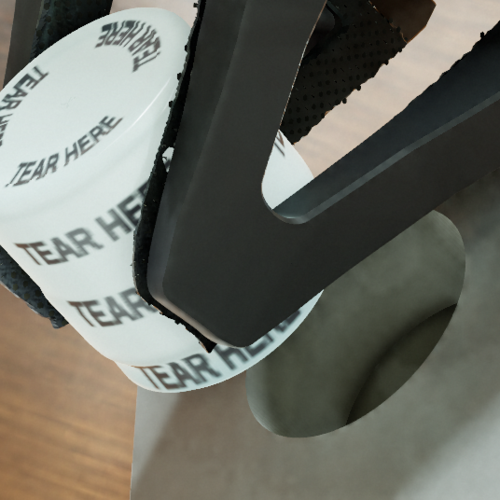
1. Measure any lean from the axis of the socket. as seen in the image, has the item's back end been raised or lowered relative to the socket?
it's been raised.
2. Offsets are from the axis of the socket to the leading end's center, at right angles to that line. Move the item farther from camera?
No
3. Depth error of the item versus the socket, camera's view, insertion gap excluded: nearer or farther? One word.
farther
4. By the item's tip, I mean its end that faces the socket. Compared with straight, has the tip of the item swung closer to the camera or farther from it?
farther
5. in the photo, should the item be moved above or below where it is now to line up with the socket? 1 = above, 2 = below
1
